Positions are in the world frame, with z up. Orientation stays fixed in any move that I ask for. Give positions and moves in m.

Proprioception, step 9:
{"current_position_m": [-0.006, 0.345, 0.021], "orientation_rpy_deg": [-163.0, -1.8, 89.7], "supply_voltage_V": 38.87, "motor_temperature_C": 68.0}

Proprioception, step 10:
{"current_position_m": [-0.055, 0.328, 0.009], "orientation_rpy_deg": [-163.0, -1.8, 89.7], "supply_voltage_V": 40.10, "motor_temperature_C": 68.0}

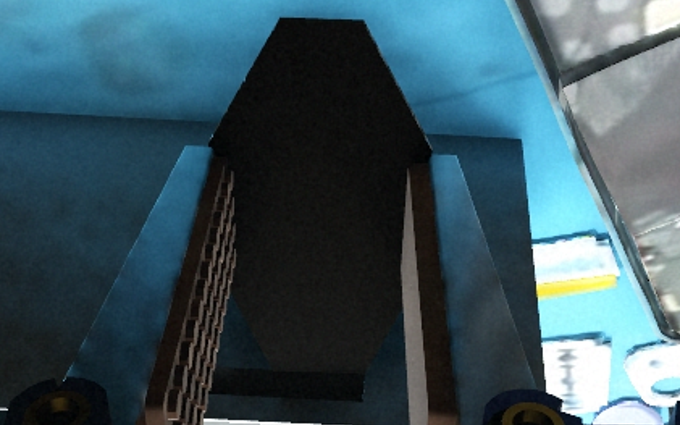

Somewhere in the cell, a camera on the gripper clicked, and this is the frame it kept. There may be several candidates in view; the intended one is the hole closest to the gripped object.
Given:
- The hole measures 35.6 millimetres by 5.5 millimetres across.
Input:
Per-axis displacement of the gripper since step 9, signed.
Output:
[-0.049, -0.017, -0.012]
